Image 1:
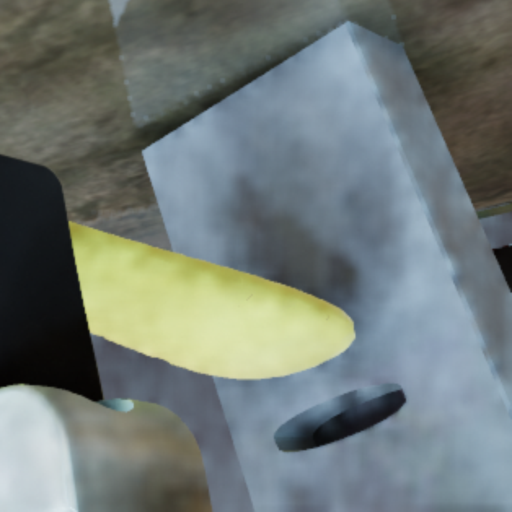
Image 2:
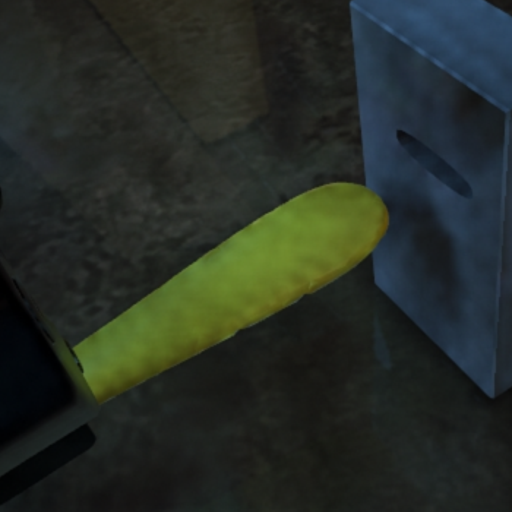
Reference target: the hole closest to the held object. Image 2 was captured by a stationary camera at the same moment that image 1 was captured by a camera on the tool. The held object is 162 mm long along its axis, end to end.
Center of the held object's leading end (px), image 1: [319, 357]
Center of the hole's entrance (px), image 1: [337, 418]
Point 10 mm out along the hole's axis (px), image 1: [301, 418]
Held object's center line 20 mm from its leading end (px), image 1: [239, 332]
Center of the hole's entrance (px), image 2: [433, 163]
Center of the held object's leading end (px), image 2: [378, 196]
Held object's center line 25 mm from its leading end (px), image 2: [273, 264]
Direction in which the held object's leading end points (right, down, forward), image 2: [0.83, -0.53, 0.19]
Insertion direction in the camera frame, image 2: [0.84, -0.46, 0.30]
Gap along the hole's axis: 9 mm
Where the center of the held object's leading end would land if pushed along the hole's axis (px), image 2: [415, 176]
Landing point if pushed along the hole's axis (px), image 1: [352, 360]
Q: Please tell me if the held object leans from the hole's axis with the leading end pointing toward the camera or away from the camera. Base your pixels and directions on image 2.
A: Toward
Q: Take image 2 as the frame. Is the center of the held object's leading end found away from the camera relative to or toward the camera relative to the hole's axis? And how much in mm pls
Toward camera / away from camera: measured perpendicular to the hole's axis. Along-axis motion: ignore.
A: 9 mm away
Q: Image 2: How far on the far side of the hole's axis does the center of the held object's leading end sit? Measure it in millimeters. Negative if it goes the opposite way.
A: 9
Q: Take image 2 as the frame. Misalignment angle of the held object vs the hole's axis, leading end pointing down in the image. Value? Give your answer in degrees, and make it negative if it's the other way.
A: -4
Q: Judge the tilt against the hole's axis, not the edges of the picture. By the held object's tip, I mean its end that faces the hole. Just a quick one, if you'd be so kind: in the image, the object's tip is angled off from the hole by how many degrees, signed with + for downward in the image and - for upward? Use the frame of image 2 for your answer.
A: -4°
